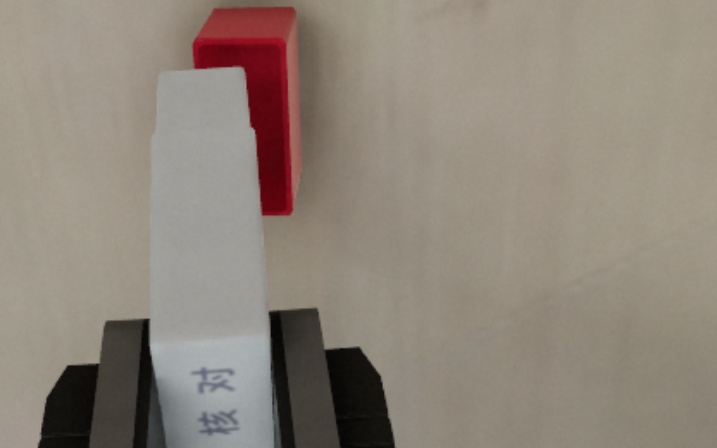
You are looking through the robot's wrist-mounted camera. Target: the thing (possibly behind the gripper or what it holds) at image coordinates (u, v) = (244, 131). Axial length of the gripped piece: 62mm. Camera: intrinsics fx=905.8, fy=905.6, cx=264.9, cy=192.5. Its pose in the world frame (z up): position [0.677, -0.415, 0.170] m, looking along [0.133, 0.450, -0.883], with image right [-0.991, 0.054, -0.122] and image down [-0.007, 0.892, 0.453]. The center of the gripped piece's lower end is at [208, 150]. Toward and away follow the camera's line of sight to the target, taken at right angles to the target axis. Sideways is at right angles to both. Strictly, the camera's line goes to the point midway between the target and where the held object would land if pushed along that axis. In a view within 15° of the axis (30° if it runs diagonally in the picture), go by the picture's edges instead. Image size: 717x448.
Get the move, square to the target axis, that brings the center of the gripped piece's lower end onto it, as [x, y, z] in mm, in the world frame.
[-5.2, 0.4, 0.0]

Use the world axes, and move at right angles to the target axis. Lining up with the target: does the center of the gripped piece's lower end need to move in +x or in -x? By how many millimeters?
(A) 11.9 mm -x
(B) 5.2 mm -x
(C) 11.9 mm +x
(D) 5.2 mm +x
B

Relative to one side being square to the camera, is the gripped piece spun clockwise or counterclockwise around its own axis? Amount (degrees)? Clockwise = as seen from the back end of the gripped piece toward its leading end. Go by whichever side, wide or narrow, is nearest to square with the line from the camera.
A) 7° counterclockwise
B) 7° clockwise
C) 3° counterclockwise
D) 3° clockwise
C

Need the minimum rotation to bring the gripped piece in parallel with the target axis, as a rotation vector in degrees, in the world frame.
[12, 10, 0]

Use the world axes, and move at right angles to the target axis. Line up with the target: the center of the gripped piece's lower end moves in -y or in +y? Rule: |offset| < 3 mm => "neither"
neither

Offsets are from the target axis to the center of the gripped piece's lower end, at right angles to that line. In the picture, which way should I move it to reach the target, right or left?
right

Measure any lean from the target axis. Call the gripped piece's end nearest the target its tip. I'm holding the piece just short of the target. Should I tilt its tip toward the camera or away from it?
Away from the camera.

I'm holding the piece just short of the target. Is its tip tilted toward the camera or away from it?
Toward the camera.
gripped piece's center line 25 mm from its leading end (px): [211, 239]
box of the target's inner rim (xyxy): [196, 43, 288, 212]
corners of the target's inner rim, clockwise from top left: [196, 43], [280, 43], [288, 212], [211, 211]
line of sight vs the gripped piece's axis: 36°
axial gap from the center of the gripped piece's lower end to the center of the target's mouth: 9.6 mm
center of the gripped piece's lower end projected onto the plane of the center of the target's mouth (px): [217, 129]
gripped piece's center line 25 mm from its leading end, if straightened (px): [180, 214]
